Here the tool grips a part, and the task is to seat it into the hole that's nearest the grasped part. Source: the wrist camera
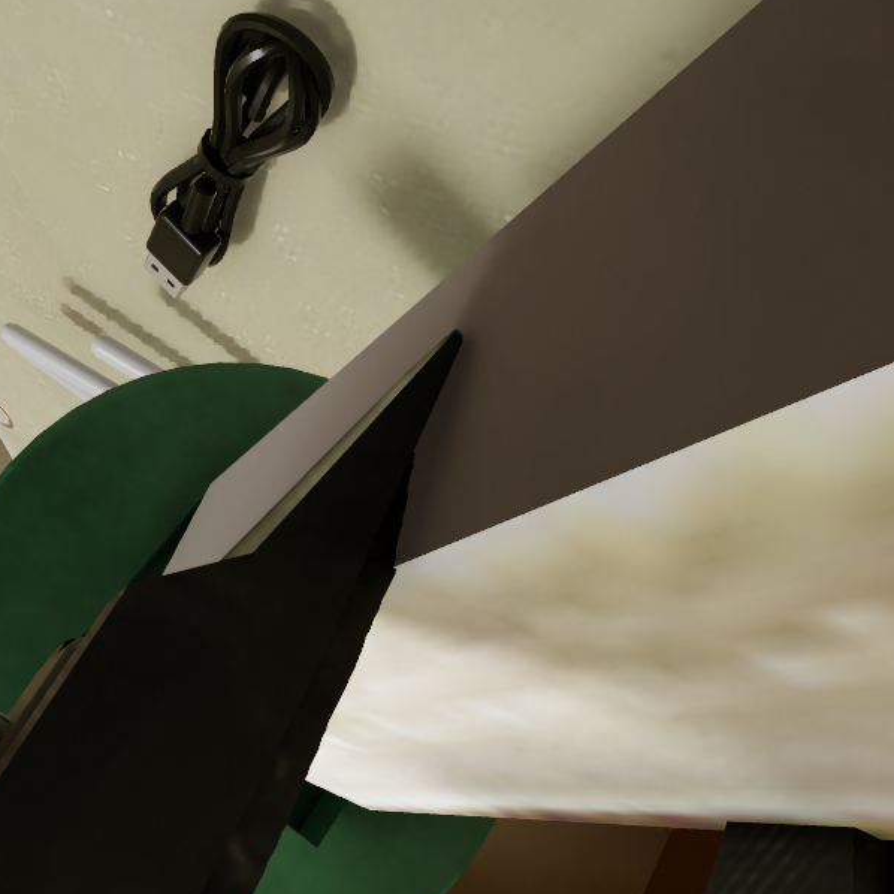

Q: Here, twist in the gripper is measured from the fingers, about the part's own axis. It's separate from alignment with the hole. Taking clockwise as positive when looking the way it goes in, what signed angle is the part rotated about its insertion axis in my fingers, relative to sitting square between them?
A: -6°

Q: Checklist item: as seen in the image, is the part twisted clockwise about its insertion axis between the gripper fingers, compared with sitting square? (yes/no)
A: No

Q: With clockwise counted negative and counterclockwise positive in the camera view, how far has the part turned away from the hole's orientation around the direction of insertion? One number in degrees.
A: +12°

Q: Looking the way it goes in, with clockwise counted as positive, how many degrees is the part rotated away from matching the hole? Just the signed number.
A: -12

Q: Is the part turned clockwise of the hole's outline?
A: No.
